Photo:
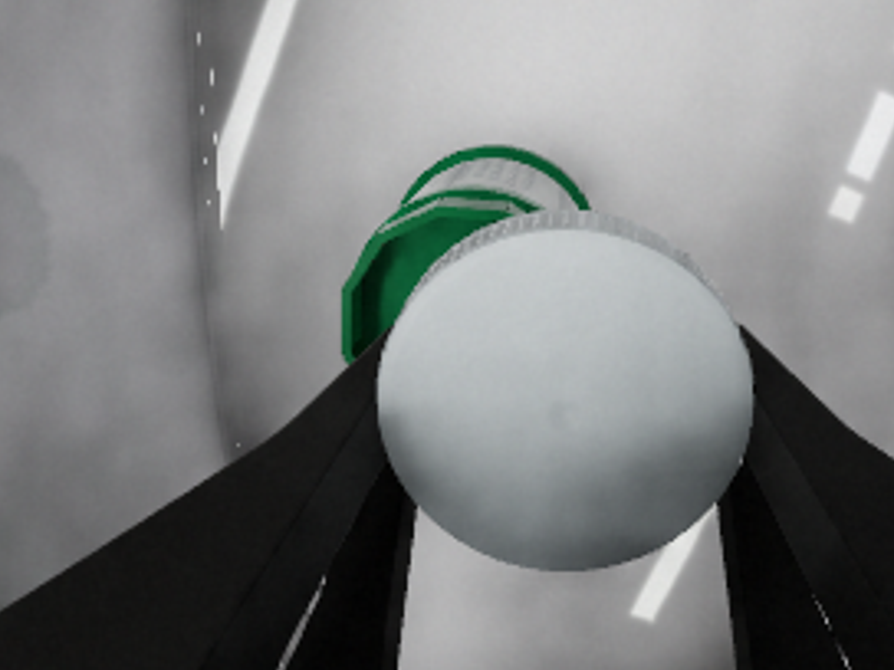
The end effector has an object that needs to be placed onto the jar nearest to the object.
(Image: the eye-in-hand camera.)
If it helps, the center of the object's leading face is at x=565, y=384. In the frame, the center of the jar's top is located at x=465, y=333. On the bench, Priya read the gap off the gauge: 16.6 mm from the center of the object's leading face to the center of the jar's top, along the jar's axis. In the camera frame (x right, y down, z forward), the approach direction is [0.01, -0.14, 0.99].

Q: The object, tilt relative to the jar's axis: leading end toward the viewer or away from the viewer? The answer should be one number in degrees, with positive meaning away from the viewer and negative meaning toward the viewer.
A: 1
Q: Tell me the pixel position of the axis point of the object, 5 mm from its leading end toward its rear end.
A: x=565, y=400
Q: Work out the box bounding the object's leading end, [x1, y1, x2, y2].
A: [390, 209, 742, 535]
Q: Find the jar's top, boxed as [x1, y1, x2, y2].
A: [339, 206, 595, 448]
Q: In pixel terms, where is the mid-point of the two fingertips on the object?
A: x=566, y=359
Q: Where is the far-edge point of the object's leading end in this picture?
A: x=535, y=532
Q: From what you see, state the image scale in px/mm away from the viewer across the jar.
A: 7.0
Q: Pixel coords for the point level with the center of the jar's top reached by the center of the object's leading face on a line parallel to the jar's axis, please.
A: x=566, y=336
